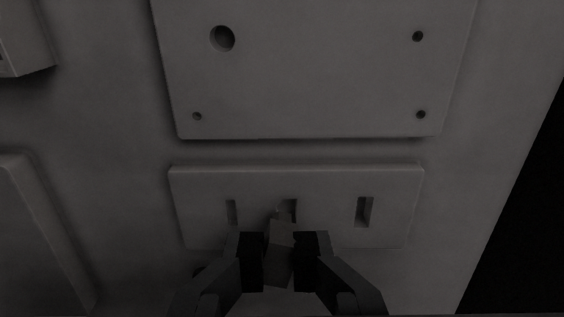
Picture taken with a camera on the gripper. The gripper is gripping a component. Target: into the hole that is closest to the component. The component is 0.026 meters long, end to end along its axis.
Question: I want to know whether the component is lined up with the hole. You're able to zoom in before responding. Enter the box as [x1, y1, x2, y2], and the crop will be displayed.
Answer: [200, 160, 340, 300]
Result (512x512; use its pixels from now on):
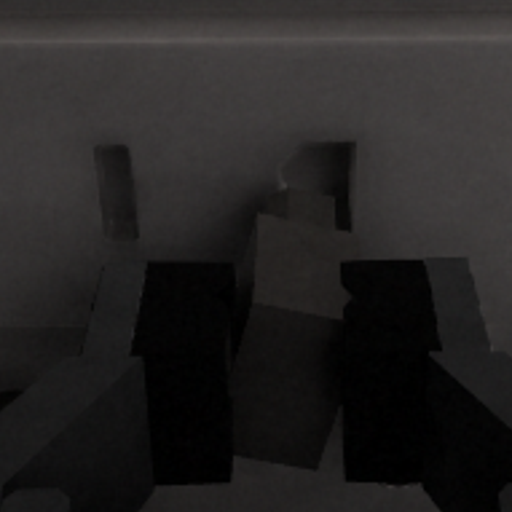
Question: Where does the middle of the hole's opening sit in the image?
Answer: [317, 197]
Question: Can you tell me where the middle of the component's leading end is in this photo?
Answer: [286, 242]
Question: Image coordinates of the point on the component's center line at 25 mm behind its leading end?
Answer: [286, 384]
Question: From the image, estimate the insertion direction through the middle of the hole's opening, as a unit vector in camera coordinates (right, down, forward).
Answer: [0.00, -0.49, 0.87]
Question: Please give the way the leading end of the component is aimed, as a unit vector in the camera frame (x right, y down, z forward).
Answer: [-0.01, -0.40, 0.92]
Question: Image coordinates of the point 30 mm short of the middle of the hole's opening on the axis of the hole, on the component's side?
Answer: [320, 377]
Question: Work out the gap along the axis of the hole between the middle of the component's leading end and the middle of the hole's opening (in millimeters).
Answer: 7.1 mm
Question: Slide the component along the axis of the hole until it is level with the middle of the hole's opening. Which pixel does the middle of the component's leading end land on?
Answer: [287, 206]
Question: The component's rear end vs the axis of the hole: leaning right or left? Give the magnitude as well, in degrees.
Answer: 0°
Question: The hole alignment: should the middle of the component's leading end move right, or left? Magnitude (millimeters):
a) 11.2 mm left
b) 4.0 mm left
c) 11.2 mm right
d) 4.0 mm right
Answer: d
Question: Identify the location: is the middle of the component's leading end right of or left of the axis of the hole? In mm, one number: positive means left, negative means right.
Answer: 4.0
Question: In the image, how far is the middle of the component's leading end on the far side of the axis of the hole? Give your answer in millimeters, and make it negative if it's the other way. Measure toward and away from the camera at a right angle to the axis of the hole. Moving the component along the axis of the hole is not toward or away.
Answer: 1.5
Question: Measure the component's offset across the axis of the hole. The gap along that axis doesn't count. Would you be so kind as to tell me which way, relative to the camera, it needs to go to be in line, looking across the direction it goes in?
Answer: Toward the camera
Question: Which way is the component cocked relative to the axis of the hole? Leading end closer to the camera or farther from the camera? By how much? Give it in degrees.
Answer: Farther, 6°
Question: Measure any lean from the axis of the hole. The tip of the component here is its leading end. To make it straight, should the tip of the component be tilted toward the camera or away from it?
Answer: The tip should be tilted 6° toward the camera.
